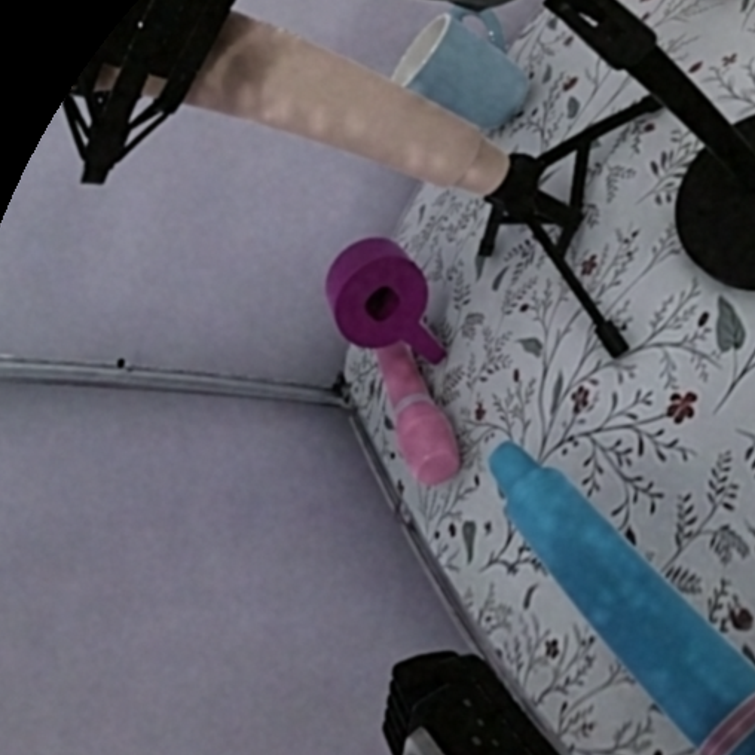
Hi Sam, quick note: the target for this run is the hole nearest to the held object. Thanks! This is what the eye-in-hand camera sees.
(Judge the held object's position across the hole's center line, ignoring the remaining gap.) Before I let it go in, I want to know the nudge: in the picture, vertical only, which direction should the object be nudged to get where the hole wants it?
Down
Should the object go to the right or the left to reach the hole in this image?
The left
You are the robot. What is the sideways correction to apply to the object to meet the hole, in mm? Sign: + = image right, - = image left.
-8.4 mm
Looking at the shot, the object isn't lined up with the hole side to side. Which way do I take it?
Left
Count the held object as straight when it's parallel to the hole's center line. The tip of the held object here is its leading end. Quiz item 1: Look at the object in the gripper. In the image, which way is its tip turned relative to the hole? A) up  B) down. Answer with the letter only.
B
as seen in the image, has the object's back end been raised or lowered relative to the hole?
it's been raised.
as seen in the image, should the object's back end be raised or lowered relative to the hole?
it should be lowered.
